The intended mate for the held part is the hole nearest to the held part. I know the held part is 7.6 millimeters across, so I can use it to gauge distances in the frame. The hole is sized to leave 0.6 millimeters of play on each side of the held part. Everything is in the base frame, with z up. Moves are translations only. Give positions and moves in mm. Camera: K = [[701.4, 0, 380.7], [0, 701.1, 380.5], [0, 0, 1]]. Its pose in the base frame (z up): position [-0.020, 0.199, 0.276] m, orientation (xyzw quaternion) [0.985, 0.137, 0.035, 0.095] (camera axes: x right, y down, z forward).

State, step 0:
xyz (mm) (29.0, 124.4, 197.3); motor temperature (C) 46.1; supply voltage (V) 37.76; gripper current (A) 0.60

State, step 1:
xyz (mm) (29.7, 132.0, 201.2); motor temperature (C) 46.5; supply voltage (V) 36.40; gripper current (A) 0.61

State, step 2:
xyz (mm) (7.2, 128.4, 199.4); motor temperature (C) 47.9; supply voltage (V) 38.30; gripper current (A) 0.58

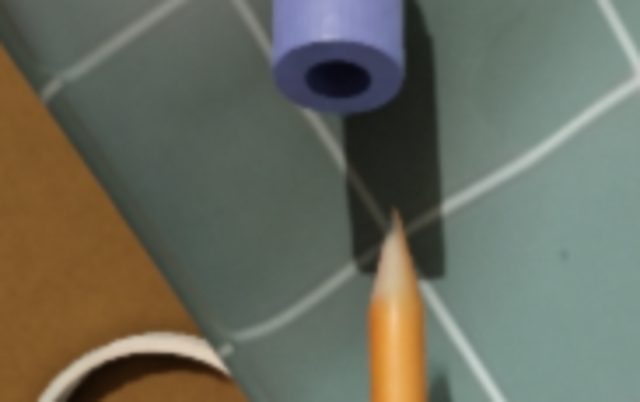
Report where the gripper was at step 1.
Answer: (29.7, 132.0, 201.2)

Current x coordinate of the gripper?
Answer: 7.2 mm

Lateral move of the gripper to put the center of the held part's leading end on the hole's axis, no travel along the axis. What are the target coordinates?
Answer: (-0.4, 127.8, 203.5)

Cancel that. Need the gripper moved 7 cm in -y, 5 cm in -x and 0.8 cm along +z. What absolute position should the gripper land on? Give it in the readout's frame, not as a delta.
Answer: (-42.8, 58.4, 207.4)
